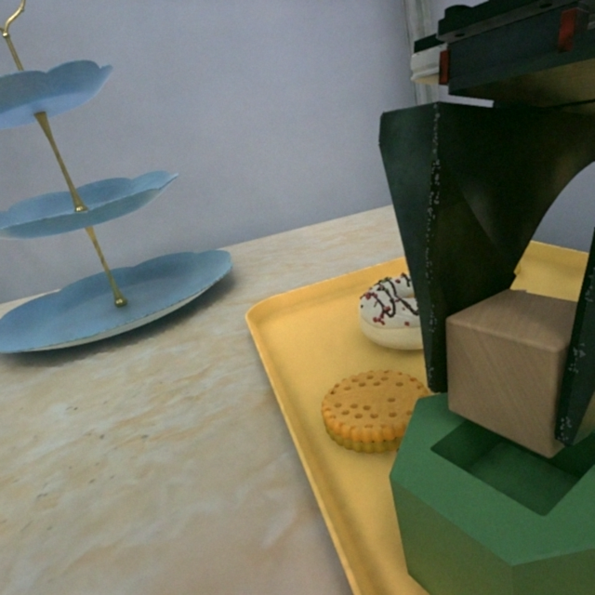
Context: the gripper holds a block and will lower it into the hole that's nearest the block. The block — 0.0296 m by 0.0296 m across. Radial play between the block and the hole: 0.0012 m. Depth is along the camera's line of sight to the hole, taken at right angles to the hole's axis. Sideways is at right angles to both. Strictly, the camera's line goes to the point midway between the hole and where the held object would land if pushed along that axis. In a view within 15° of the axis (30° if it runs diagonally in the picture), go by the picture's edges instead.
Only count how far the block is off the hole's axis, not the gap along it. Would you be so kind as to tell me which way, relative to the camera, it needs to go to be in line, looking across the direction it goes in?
Toward the camera
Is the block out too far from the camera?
Yes
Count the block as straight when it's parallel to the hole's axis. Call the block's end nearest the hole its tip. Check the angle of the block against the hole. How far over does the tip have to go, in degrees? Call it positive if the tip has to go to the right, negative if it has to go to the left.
+4°
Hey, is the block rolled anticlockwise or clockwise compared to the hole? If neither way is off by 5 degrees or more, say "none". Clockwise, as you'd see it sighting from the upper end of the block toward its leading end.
none
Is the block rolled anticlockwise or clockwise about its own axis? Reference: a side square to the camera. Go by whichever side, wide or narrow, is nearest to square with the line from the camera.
clockwise
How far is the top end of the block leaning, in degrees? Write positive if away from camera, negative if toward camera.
+3°
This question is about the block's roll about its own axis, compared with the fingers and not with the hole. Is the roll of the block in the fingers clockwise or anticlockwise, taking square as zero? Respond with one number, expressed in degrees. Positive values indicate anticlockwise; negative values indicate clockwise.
-1
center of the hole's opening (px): (516,445)
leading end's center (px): (525,410)
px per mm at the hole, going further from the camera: 2.6
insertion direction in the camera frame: [0.22, 0.91, 0.34]
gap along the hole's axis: 2.7 mm
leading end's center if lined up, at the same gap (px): (516,437)
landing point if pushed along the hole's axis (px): (525,418)
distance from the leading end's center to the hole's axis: 12.0 mm
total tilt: 5 degrees
